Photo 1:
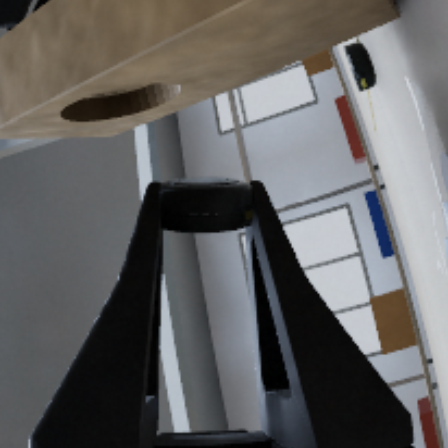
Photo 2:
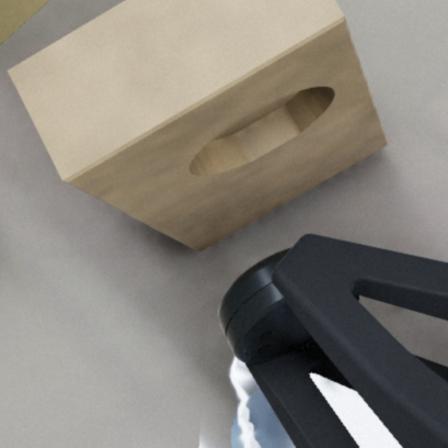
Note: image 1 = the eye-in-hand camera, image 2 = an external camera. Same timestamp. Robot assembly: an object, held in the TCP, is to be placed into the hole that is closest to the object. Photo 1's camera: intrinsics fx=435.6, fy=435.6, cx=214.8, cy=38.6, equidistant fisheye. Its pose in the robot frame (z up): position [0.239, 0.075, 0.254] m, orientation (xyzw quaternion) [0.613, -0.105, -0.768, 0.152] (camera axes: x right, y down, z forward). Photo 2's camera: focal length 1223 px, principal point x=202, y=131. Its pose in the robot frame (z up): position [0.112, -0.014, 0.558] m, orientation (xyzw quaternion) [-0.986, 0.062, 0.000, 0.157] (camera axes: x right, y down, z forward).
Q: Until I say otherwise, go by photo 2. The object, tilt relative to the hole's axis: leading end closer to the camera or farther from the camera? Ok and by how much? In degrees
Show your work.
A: Leading end at x=272, y=276
10 mm back along its center line: x=293, y=314
If it were straight, that would be at x=294, y=318
The difference has a component of 1.6 px closer to the camera
At about 0.59 px/mm, that's 1.6 / 0.59 = 2.7 mm
Its rear end leans asin(2.7 / 10) = 16° that way, so its leading end points farther from the camera
Answer: Farther, 16 degrees
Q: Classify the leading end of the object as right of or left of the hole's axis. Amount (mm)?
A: Left, 13.1 mm
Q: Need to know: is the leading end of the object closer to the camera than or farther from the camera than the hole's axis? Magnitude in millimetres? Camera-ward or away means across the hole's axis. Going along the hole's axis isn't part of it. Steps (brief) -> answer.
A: Photo 2: leading end at x=272, y=276, hole at x=262, y=132
Photo 1: leading end at x=203, y=179, hole at x=121, y=104
Let g be the gap along the axis, d the offset away from photo 2's camera, and s the offset to the right in photo 2
s ≈ -13.1 mm
In photo 2 it looks 27.9 mm out along the axis: 0.97 g + 0.26 d + 0.01 s = 27.9
In photo 1 it looks 17.3 mm across the axis (right is positive): 0.8 d - 0.6 s = 17.3
Solving: g = 25.7 mm, d = 11.8 mm
Answer: Farther, 11.8 mm
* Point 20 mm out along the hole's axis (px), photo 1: x=137, y=173
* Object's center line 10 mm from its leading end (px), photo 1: x=203, y=213
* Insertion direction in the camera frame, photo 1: [-0.27, -0.91, 0.32]
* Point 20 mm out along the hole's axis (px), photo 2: x=308, y=214
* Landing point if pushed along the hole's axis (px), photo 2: x=216, y=174
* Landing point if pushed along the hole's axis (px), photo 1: x=179, y=93
